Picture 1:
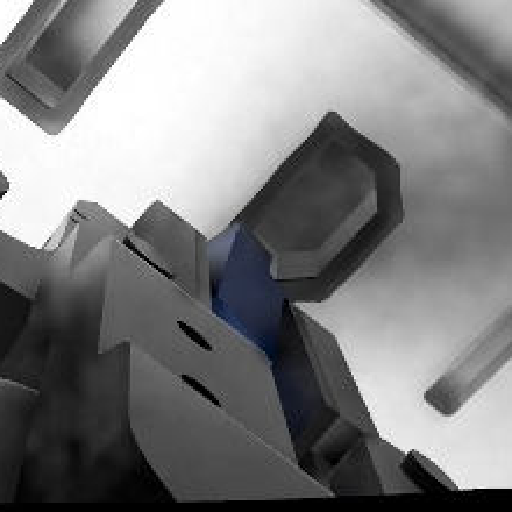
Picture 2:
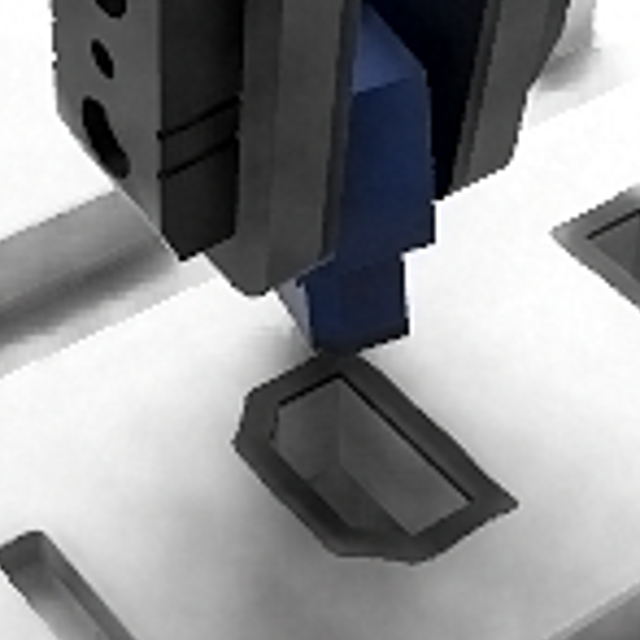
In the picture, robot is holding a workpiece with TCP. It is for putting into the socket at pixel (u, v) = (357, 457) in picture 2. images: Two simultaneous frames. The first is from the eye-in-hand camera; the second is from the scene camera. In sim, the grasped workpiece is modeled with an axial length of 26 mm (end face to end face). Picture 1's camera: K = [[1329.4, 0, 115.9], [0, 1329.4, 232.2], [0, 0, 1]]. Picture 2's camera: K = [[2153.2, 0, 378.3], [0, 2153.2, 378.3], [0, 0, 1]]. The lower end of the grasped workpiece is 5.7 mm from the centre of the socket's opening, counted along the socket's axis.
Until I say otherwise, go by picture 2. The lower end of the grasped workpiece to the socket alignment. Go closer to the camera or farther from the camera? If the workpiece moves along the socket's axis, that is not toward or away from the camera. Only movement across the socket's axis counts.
Closer
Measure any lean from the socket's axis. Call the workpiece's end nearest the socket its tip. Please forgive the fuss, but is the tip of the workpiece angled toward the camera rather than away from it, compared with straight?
Yes
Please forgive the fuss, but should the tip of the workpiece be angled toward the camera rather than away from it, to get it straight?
No
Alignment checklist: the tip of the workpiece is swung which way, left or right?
right
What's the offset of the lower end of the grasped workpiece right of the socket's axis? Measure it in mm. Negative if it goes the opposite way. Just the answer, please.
-2.6
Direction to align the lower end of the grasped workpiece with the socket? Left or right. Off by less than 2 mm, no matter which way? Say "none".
Right
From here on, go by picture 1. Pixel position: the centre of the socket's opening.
(314, 221)
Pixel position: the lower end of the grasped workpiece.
(208, 278)
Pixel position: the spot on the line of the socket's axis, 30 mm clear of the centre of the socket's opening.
(309, 309)
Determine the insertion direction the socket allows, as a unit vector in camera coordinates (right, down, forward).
[0.16, -0.30, 0.94]
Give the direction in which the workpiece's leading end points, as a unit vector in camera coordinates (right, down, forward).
[0.20, -0.40, 0.89]
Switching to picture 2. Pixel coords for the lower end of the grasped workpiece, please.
(329, 295)
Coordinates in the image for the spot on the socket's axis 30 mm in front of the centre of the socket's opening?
(365, 174)
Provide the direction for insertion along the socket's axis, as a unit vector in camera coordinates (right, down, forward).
[-0.03, 0.71, 0.70]
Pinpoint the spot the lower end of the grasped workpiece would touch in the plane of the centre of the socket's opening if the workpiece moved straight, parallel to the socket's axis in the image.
(328, 343)
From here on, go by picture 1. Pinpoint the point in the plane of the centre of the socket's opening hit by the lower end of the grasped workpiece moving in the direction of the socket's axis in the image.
(212, 263)
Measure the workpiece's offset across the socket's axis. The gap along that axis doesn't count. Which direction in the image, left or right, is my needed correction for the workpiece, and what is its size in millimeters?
Right, 11.5 mm
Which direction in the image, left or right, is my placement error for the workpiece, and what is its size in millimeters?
Left, 11.5 mm
